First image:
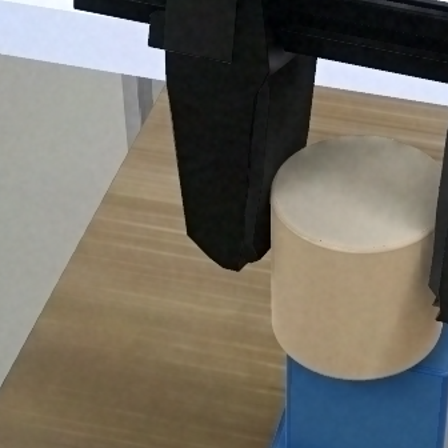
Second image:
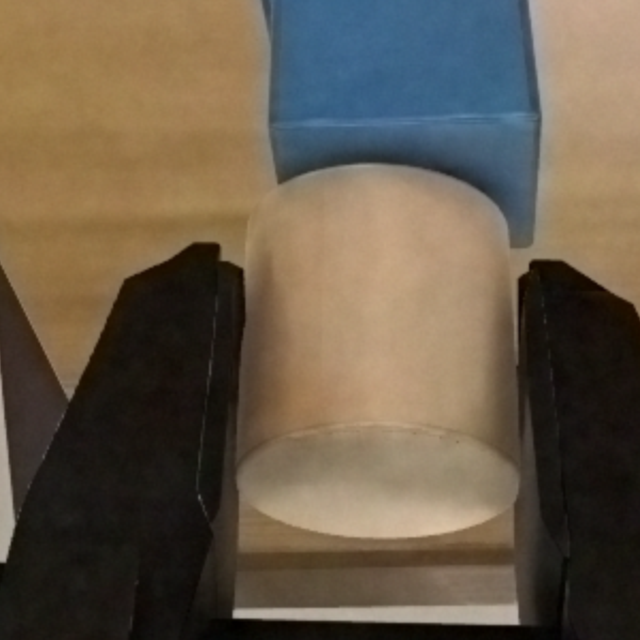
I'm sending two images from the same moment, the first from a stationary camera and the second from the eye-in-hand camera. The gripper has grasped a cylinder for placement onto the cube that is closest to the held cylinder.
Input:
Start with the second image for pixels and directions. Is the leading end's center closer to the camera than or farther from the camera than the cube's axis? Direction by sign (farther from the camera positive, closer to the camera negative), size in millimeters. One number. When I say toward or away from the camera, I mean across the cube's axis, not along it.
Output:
+6.4
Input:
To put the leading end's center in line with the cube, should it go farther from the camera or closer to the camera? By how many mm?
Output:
Closer, 6.4 mm
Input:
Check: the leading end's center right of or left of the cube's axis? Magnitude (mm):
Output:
Left, 3.4 mm
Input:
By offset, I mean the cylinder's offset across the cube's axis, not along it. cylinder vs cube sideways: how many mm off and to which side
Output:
3.4 mm, left
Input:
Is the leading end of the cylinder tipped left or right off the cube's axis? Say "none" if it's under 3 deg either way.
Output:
none
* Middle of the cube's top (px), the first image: x=386, y=303
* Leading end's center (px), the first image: x=357, y=319
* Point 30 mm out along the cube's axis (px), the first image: x=393, y=170
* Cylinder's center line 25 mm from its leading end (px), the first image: x=360, y=208
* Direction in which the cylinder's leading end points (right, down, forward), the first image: [-0.03, 0.77, 0.64]
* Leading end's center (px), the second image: x=377, y=230
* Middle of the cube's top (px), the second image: x=407, y=191
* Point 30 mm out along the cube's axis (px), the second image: x=414, y=461
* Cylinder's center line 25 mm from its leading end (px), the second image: x=376, y=448
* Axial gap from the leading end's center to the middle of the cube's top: 1.2 mm
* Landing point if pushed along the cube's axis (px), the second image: x=377, y=221
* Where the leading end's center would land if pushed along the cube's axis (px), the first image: x=357, y=323
